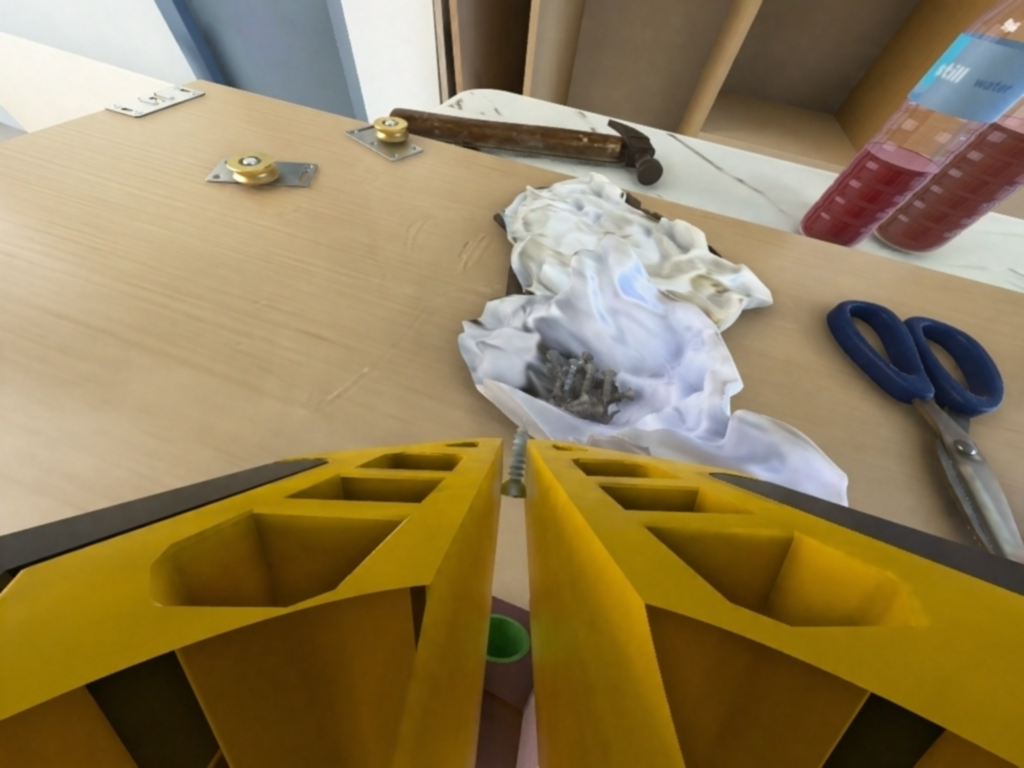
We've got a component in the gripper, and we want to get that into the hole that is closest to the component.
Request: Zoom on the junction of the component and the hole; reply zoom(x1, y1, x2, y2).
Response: zoom(240, 340, 650, 750)
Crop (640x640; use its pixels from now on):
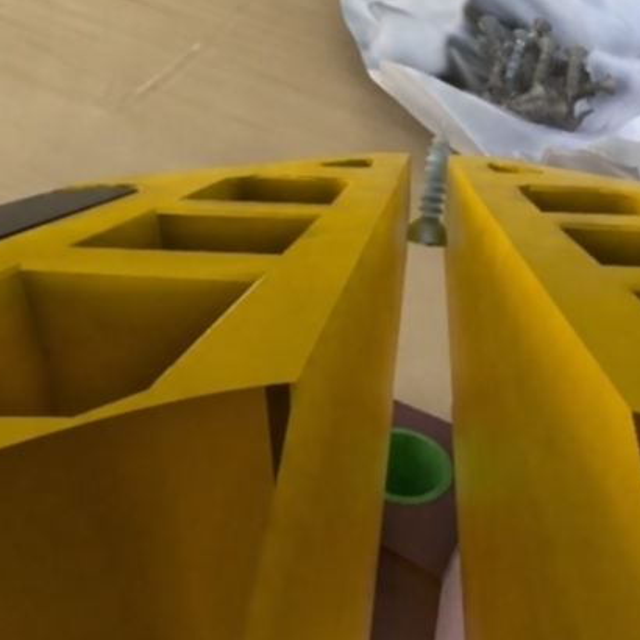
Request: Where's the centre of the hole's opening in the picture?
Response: [401, 461]
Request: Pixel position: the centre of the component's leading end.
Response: [425, 243]
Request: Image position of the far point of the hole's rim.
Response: [404, 433]
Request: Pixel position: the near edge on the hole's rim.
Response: [396, 495]
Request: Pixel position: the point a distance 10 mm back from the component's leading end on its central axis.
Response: [436, 169]
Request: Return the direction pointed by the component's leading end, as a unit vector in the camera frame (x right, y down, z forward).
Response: [-0.15, 0.99, -0.08]
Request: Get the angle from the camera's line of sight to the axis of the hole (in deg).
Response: 57 degrees
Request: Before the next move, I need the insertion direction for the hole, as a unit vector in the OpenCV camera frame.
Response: [-0.15, 0.99, -0.08]
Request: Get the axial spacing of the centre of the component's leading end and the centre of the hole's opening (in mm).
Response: 24.9 mm
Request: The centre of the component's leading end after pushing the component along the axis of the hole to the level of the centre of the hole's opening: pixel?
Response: [398, 434]
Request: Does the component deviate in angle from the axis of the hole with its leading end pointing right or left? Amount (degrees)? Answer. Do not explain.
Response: 0 degrees
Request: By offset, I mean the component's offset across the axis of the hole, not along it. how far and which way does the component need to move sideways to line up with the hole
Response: 0.8 mm right
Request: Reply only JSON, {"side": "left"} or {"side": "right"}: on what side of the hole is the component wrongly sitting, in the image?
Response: {"side": "left"}
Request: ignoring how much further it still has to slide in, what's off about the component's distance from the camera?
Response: it's too far
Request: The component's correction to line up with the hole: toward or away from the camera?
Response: Toward
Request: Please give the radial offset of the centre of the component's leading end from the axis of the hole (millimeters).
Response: 5.0 mm
